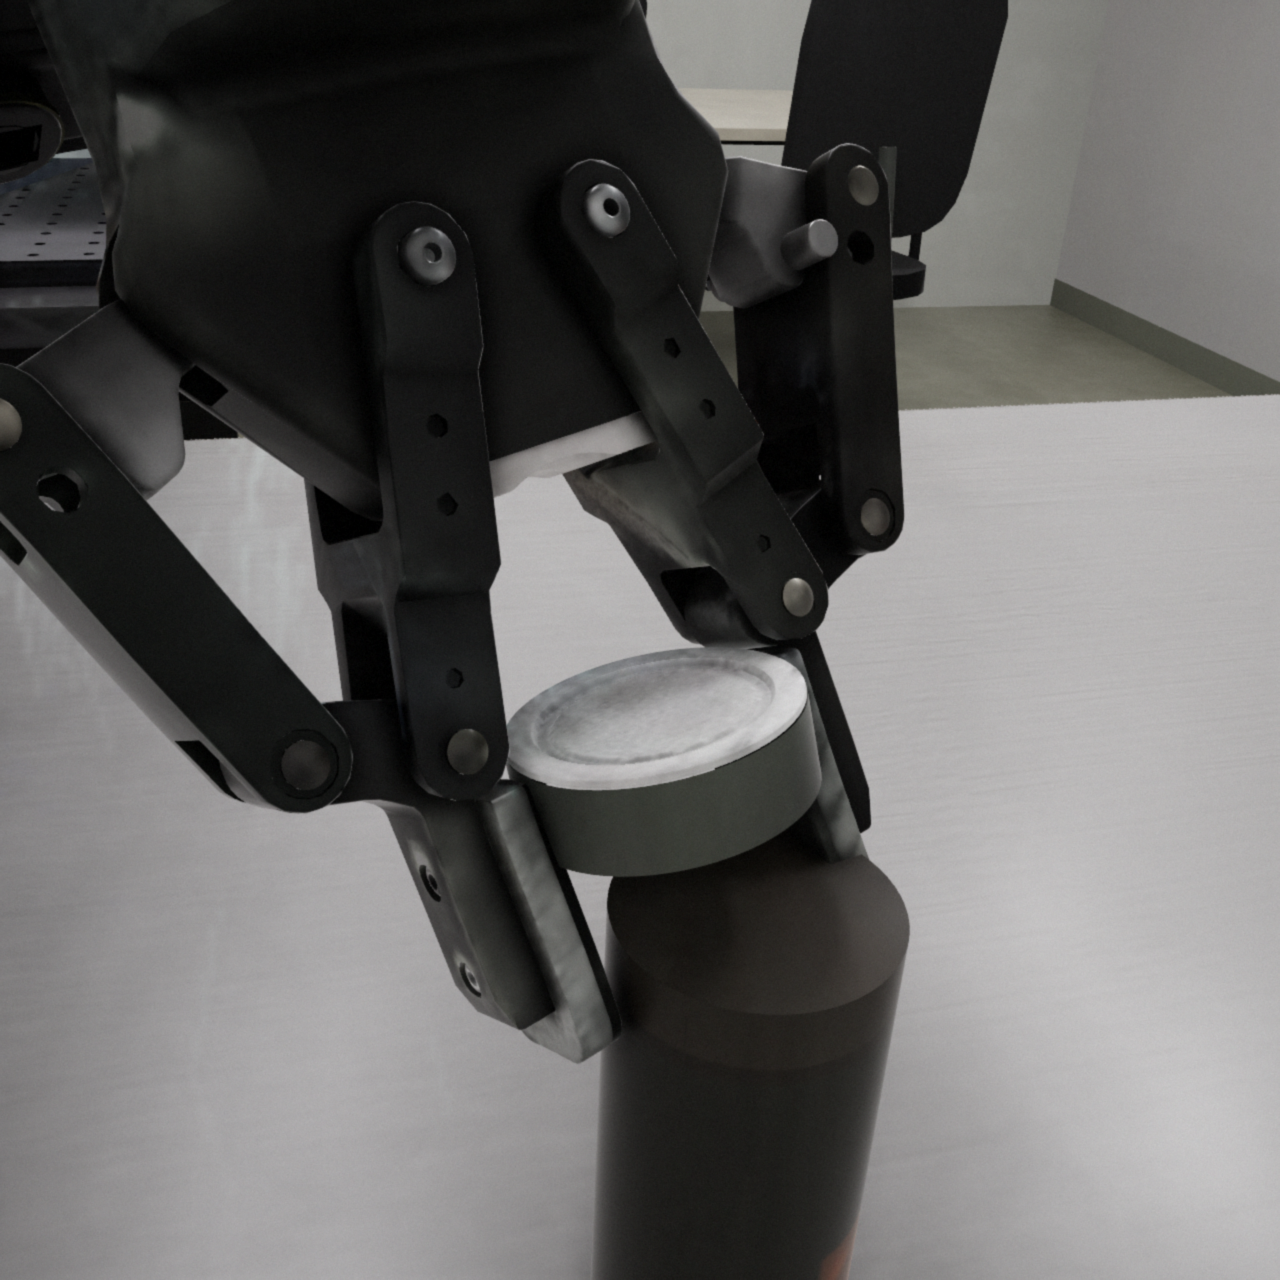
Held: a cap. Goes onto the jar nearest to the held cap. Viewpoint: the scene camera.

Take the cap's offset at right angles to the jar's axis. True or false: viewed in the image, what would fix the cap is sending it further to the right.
True

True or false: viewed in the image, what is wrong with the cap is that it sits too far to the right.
False

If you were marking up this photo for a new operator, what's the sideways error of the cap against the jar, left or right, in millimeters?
Left, 12.8 mm

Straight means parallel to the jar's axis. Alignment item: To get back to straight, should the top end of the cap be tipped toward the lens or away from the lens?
The top end should be tipped 6° toward the lens.

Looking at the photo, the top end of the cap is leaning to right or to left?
left

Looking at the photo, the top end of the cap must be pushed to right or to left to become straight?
right

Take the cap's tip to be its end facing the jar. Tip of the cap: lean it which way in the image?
Left

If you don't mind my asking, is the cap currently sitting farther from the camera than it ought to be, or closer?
farther
